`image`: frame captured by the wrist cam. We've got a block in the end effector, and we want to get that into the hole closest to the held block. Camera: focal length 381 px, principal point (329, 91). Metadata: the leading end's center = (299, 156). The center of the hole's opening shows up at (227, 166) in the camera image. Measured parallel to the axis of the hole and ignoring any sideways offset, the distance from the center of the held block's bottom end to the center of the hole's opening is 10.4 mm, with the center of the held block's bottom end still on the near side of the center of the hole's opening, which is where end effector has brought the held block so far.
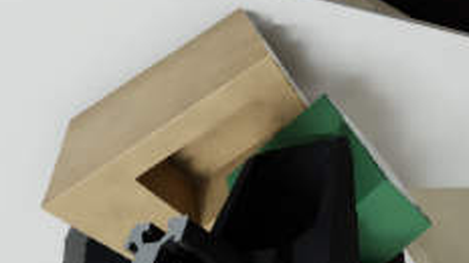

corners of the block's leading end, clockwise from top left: (224, 177), (324, 92), (366, 138), (278, 212)
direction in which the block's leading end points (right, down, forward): [-0.37, -0.48, 0.80]
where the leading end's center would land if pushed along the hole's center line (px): (290, 137)

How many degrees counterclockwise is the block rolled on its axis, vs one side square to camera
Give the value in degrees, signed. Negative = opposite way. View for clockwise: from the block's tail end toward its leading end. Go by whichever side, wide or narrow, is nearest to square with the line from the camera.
+17.8

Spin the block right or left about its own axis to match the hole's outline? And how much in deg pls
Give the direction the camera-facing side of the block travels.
8.1° right

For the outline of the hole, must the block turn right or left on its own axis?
right
